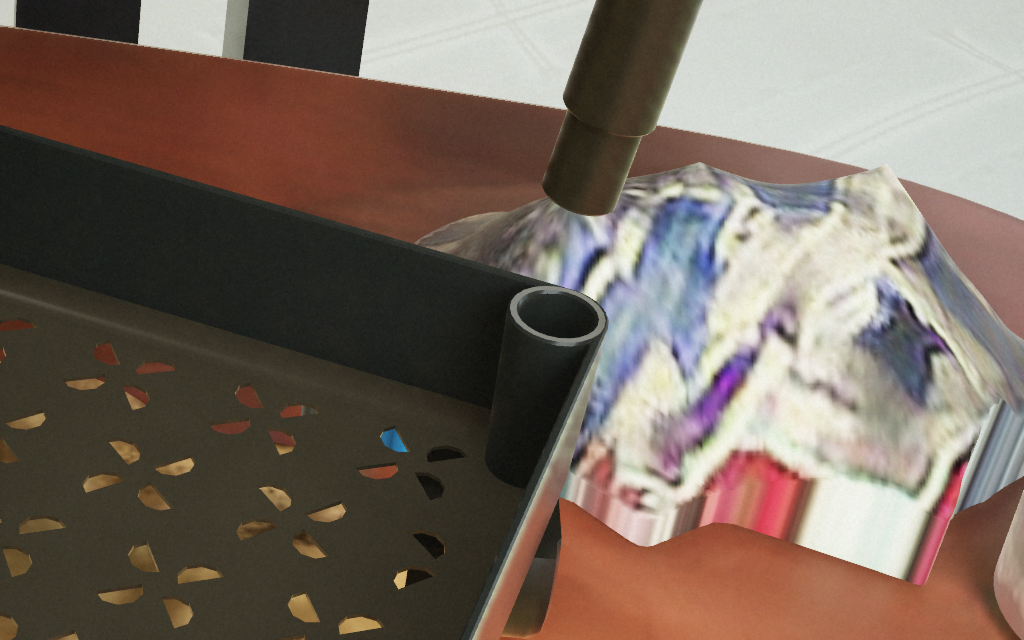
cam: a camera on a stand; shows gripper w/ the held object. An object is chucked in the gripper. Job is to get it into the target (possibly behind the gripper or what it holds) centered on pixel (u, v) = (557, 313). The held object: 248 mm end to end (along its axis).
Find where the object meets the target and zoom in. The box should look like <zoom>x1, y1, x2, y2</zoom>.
<zoom>300, 0, 720, 420</zoom>
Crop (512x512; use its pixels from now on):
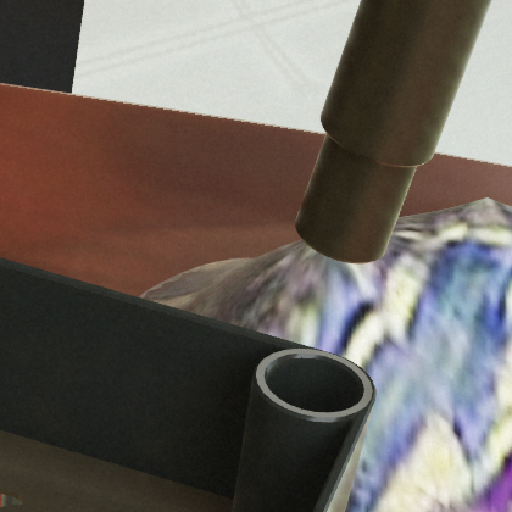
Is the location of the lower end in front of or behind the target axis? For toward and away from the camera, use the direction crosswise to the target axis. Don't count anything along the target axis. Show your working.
Lower end at (338, 239), target at (314, 382)
Gap along the axis ≈ 21.1 mm
Pushed straight in, it lands at (313, 360)
Its miss has a component of 21.4 px away from the viewer
Scale that way ≈ 3.8 px/mm
Offset = 21.4 / 3.8 = 5.6 mm
So: Behind
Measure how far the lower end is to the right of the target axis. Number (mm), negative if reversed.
-0.7
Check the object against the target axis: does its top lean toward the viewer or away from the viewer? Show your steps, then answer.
If it were straight, the object would be seen about 59° from end-on
It's seen about 63° from end-on
Its top leans 63 - 59 = 4° away from the viewer, so its lower end points toward the viewer
So: Away
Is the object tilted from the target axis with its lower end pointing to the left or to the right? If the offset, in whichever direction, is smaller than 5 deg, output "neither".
Left
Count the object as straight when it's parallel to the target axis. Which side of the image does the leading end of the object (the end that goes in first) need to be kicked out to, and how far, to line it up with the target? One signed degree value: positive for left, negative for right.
-7°
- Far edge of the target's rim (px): (319, 356)
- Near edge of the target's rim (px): (308, 409)
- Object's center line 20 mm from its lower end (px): (382, 118)
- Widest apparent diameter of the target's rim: 96 px
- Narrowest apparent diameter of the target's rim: 53 px
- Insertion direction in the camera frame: [-0.16, 0.81, 0.56]
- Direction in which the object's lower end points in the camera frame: [-0.29, 0.81, 0.50]
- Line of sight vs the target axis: 56 deg
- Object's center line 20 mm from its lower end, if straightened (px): (364, 118)
